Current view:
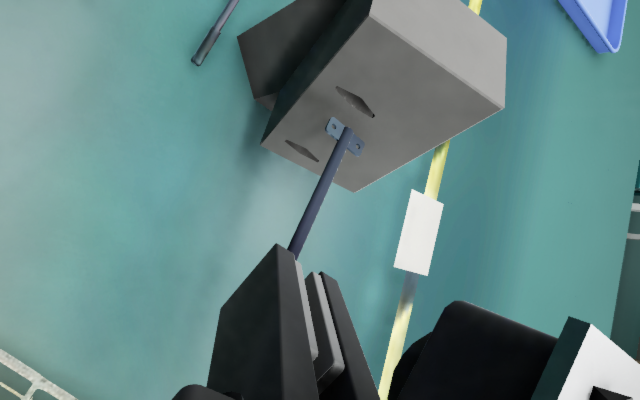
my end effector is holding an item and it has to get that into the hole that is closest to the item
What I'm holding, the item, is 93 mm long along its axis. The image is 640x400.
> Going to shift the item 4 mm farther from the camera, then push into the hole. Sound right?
Not yet. That move goes the wrong way. Swing the item's rear end 8° right, pivoting on its leading end. Shift the item 4 mm closer to the camera. Then push it straight in.
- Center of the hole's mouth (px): (356, 101)
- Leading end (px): (348, 129)
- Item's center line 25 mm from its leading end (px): (326, 179)
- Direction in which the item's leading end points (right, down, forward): [0.37, -0.82, 0.44]
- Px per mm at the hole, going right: 2.5

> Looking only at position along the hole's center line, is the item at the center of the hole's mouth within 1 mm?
No
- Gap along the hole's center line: 11 mm
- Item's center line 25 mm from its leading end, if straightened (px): (335, 182)
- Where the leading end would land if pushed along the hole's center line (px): (354, 108)
